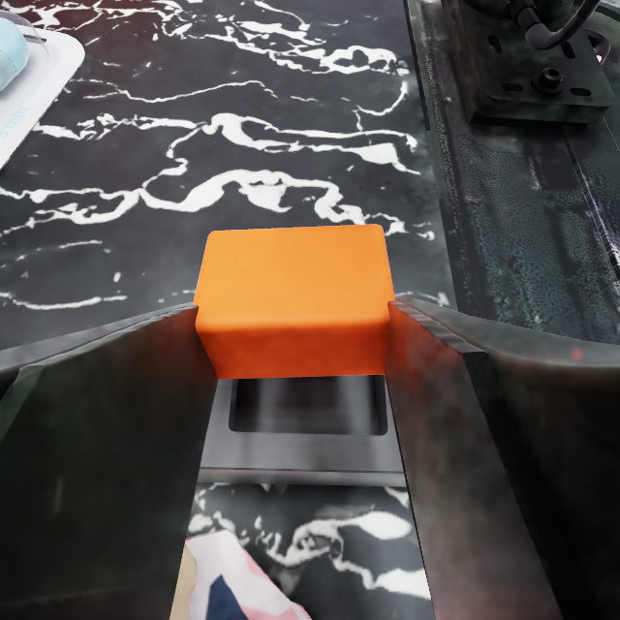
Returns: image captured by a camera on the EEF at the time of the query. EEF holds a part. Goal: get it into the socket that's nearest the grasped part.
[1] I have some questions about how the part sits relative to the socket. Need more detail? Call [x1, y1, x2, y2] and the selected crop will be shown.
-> [100, 160, 470, 530]
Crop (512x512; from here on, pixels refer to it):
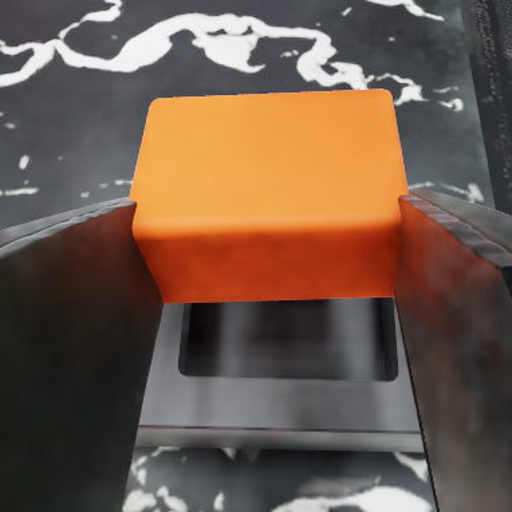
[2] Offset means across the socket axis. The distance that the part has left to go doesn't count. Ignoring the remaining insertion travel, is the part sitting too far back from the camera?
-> Yes.
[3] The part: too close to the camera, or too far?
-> Too far
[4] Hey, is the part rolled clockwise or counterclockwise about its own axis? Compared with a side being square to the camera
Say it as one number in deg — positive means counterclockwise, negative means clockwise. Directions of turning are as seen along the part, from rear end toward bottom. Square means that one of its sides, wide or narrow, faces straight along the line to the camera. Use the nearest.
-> -6
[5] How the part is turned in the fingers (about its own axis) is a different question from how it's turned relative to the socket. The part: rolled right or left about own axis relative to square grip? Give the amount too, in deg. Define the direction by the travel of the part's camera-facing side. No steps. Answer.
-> 0°
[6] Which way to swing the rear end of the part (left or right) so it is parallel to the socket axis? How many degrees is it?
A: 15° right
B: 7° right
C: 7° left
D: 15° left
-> B
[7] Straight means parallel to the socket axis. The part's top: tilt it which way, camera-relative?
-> Toward the camera.
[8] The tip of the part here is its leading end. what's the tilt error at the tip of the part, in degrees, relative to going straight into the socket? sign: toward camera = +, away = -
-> +11°
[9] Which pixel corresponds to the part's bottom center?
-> (276, 233)
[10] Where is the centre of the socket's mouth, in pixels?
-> (290, 301)
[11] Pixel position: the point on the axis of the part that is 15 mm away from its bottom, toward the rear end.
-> (271, 179)
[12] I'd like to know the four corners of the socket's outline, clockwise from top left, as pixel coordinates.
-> (191, 229), (388, 237), (399, 381), (176, 375)
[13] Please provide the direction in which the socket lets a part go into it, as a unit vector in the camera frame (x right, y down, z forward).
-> [-0.06, 0.48, 0.87]
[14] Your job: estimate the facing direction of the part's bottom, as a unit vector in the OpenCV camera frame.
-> [0.05, 0.65, 0.76]
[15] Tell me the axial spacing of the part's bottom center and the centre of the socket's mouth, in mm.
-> 20.3 mm
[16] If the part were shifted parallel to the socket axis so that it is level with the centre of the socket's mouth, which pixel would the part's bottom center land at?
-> (273, 274)
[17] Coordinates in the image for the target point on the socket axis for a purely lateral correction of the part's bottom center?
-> (296, 264)
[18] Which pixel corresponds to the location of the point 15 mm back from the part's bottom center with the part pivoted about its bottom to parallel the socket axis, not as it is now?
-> (280, 193)
